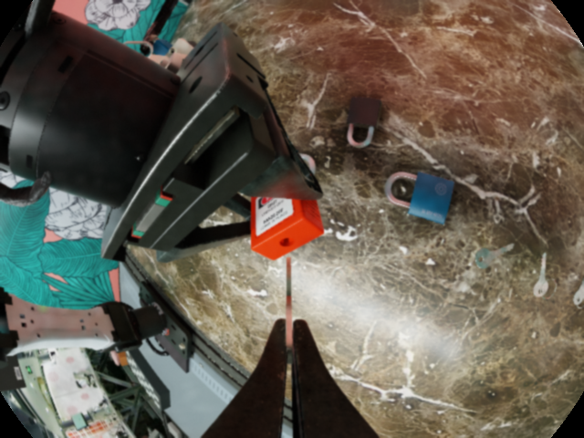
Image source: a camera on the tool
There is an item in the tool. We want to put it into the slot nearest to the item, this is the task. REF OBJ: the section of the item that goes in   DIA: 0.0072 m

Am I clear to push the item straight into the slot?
No. Swing the item's tail end 4 deg right and 18 deg away from the camera, pivoting on its leading end. Then slide it straight in.
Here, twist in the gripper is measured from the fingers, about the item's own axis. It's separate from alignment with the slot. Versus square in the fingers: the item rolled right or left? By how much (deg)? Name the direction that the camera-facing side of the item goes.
Unclear from this view: probably between 12 deg left and 20 deg right. I'd look again from closer, or from another side.
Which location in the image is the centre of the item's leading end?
(288, 258)
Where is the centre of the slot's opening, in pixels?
(287, 242)
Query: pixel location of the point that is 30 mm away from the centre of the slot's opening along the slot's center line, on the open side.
(293, 292)
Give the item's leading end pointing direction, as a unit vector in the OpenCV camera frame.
[-0.02, -0.54, 0.84]
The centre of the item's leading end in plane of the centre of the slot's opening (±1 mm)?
No
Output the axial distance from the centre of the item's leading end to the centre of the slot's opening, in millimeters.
10.3 mm
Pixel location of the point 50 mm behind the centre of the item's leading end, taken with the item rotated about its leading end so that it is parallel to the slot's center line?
(301, 354)
